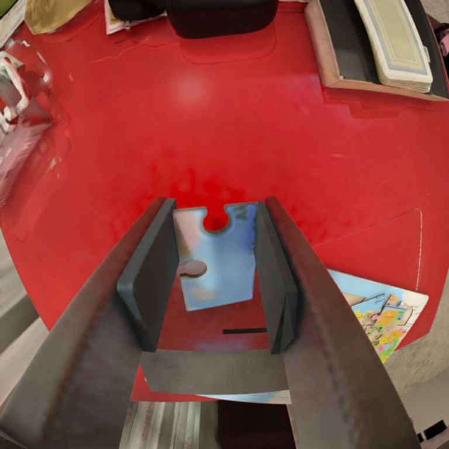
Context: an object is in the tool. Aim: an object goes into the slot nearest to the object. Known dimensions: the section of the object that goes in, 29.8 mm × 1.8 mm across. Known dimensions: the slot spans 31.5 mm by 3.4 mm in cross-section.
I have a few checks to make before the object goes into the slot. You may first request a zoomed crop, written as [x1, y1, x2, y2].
[100, 130, 320, 350]
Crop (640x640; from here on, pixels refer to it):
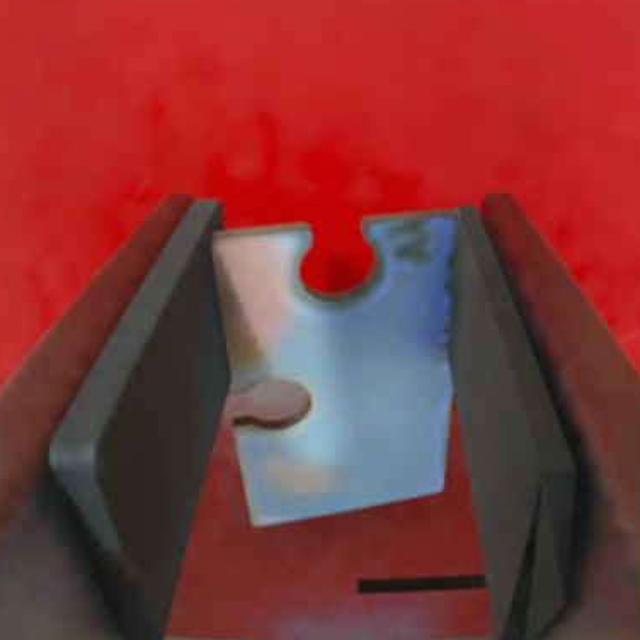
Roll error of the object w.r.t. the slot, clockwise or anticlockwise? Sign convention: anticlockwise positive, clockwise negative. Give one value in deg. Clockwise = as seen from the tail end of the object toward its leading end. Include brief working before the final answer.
Across its leading end, its midline runs from [251, 522] to [436, 493]
Matched to the slot, that would run from [251, 507] to [440, 507]
So it's rolled about 11° anticlockwise
Answer: +11
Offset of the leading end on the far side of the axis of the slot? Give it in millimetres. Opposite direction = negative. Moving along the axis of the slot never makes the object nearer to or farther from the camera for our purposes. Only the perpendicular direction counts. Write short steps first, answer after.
Leading end at [346, 509], slot at [455, 582]
Gap along the axis ≈ 13.2 mm
Pushed straight in, it lands at [347, 571]
Its miss has a component of 9.1 px further from the camera
Scale that way ≈ 4.04 px/mm
Offset = 9.1 / 4.04 = 2.3 mm
Answer: +2.3
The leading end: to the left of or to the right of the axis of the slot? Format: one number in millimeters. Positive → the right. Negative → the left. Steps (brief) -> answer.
Leading end at [346, 509], slot at [455, 582]
Gap along the axis ≈ 13.2 mm
Pushed straight in, it lands at [347, 571]
Its miss has a component of 108.1 px to the left
Scale that way ≈ 6.18 px/mm
Offset = 108.1 / 6.18 = 17.5 mm
Answer: -17.5
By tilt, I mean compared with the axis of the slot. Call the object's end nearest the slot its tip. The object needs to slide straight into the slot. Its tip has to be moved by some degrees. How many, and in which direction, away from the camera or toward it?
17 degrees, toward the camera.
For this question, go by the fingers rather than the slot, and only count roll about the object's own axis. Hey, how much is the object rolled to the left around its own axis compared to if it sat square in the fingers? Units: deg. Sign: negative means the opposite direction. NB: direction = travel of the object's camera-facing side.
-13
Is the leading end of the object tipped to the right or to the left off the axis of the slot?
left
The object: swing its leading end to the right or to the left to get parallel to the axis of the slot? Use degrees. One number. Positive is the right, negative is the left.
+2
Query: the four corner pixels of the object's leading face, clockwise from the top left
[251, 518], [435, 489], [438, 497], [252, 527]
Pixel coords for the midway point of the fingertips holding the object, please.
[339, 282]
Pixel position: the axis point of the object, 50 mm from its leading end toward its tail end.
[344, 223]
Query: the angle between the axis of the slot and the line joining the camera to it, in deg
47 degrees
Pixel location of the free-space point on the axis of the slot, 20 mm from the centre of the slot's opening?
[463, 483]
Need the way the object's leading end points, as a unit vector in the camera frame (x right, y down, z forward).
[-0.01, 0.83, 0.55]
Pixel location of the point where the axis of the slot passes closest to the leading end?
[460, 519]
